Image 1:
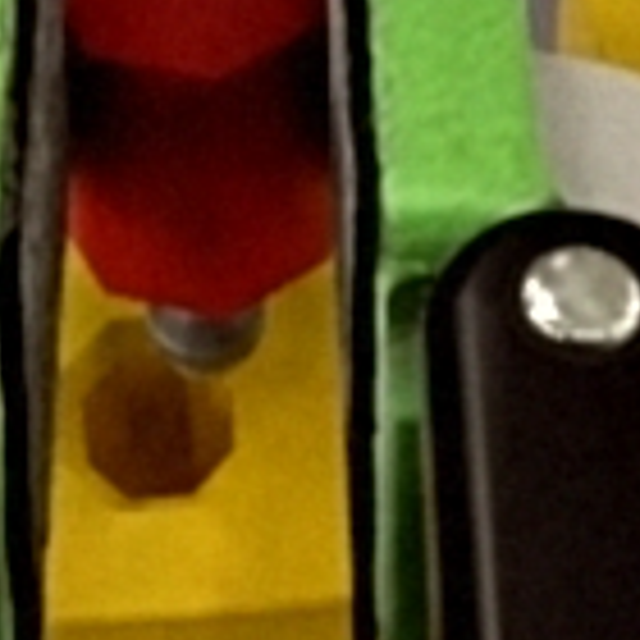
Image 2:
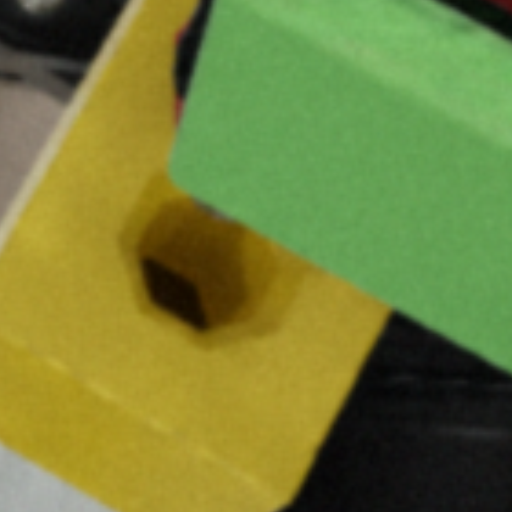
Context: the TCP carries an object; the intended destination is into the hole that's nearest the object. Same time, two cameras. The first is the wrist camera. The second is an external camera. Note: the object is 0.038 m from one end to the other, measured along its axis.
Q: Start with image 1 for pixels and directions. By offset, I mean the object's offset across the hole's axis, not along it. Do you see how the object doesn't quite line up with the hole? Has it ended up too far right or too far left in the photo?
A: It's ended up too far right.

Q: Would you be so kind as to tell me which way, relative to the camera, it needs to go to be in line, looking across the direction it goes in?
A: Toward the camera

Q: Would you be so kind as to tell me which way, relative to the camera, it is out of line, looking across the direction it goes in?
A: Away from the camera
